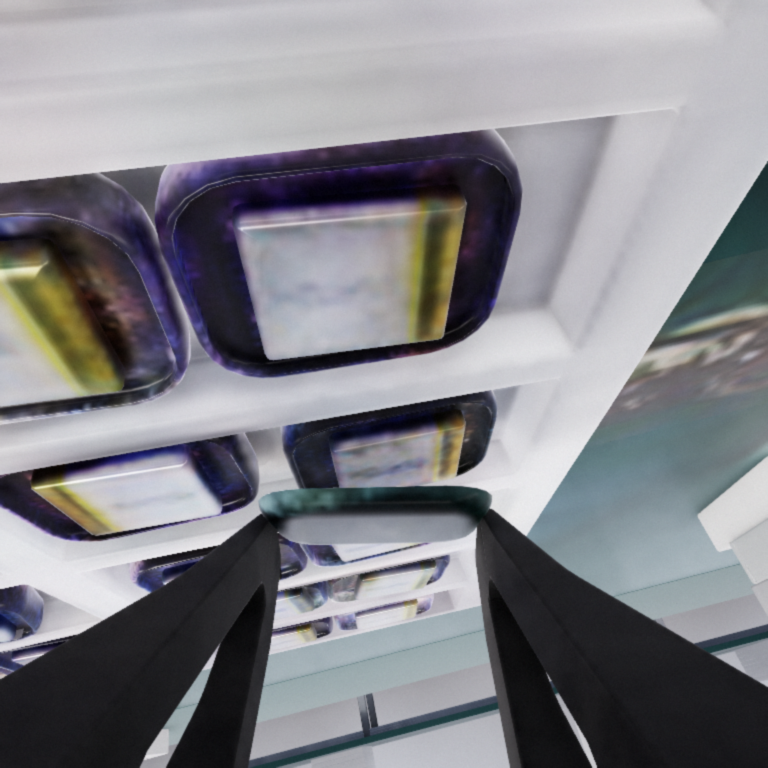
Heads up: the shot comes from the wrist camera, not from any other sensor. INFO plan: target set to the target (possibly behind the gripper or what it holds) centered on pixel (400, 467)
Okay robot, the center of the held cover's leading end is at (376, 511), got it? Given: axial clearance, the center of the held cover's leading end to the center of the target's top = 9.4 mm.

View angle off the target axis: 65°
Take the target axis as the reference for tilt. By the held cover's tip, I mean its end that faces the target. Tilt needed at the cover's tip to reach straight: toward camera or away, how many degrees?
Away, 7°
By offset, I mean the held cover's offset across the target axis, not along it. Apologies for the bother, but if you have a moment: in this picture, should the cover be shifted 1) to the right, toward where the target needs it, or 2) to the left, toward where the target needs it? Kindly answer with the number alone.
1
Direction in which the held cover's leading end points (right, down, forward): [-0.02, -0.89, 0.45]
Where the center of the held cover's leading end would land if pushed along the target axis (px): (367, 472)
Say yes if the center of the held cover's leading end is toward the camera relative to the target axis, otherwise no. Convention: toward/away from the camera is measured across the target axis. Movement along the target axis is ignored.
Yes
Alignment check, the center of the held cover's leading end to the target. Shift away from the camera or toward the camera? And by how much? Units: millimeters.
Away, 1.9 mm
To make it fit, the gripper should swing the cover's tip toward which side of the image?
Left
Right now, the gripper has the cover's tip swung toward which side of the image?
Right
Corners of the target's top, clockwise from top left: (330, 453), (468, 425), (457, 479), (343, 504)
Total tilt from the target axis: 14°
